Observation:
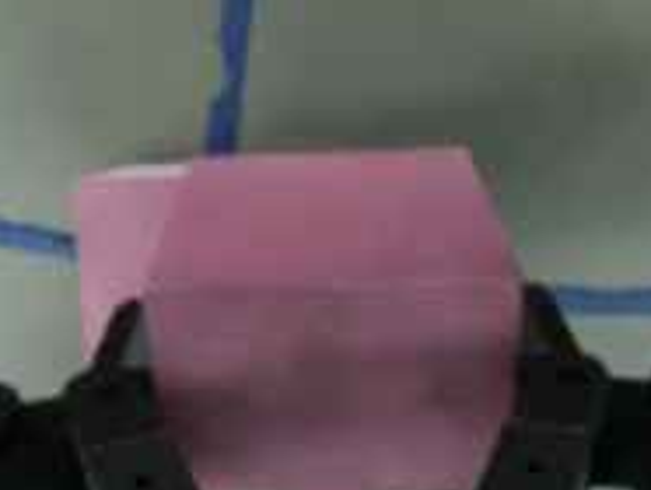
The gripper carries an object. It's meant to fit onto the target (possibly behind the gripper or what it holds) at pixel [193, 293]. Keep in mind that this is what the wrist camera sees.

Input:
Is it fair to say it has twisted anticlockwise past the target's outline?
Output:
No
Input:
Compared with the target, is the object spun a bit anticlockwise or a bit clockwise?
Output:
clockwise
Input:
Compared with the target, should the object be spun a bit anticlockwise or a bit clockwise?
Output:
anticlockwise
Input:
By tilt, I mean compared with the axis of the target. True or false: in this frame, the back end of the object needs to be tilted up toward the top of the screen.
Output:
True
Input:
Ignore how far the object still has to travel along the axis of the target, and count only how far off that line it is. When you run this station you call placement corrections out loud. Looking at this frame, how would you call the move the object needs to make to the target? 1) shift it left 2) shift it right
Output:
1
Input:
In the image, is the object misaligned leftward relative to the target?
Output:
No
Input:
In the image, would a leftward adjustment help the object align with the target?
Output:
Yes
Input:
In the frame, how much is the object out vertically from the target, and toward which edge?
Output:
10 mm, toward the top edge
